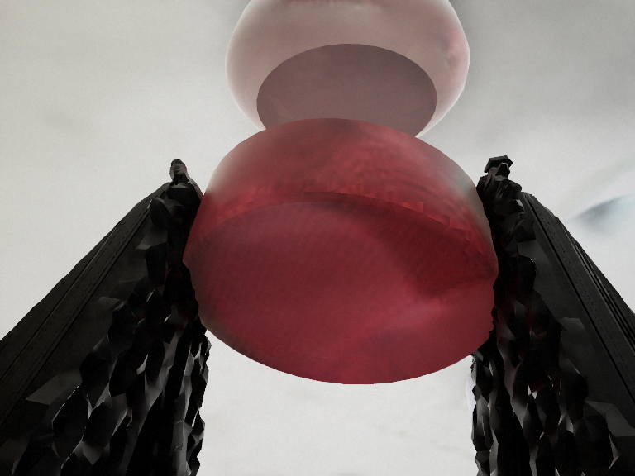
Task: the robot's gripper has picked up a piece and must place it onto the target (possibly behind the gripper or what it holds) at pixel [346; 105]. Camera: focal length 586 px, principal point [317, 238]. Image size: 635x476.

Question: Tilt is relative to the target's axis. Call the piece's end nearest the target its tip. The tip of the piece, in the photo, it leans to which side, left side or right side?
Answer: right
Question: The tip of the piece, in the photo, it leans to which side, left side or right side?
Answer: right
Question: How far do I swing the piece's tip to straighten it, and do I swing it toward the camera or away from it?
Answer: 2°, toward the camera
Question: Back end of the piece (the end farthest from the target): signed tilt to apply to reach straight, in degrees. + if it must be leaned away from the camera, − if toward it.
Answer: 2°
